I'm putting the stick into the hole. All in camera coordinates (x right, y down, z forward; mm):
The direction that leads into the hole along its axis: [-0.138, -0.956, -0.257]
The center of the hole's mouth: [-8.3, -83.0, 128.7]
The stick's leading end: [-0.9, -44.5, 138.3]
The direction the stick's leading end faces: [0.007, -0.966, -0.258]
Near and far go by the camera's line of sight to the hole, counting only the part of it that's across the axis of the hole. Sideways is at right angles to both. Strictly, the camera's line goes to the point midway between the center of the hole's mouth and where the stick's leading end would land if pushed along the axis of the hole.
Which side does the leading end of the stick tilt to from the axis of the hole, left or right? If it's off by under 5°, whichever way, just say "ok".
Right

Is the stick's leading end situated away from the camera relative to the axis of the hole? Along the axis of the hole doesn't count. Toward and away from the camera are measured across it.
No

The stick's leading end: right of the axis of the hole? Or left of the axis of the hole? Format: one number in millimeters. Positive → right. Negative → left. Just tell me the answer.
1.9
